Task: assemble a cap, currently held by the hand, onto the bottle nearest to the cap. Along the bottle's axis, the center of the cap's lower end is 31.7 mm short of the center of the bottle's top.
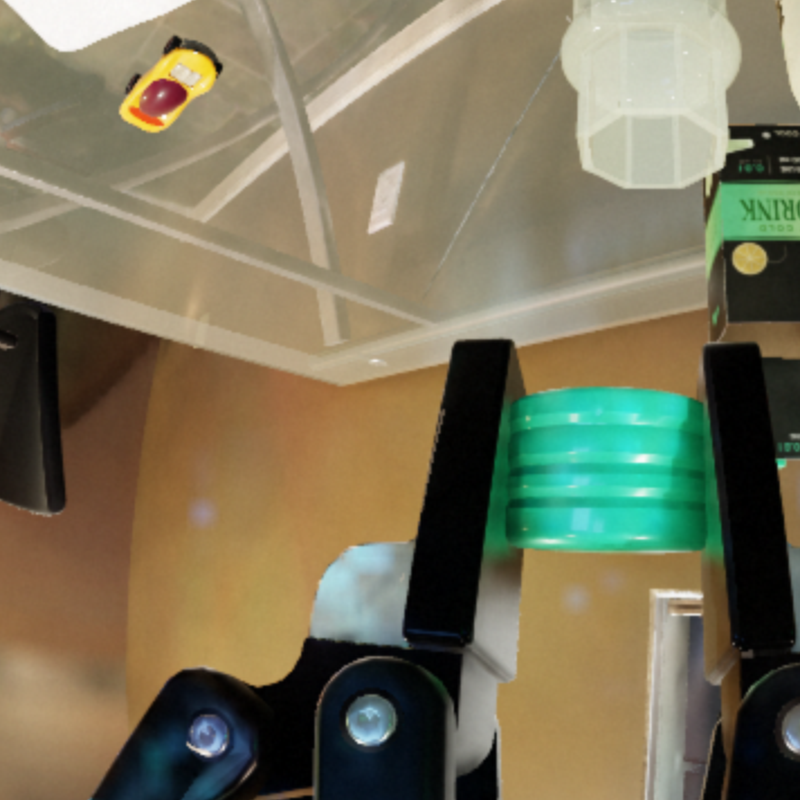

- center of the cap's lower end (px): (609,408)
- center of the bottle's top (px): (652,151)
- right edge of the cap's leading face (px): (712,409)
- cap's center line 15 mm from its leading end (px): (607,529)
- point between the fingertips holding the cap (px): (610,385)
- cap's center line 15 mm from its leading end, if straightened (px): (607,529)
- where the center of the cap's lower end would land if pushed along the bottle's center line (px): (614,187)
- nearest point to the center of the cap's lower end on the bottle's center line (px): (654,392)
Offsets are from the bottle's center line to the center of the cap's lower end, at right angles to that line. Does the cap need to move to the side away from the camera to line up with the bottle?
No
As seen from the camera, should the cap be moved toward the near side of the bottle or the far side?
near
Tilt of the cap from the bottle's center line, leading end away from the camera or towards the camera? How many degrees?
0°
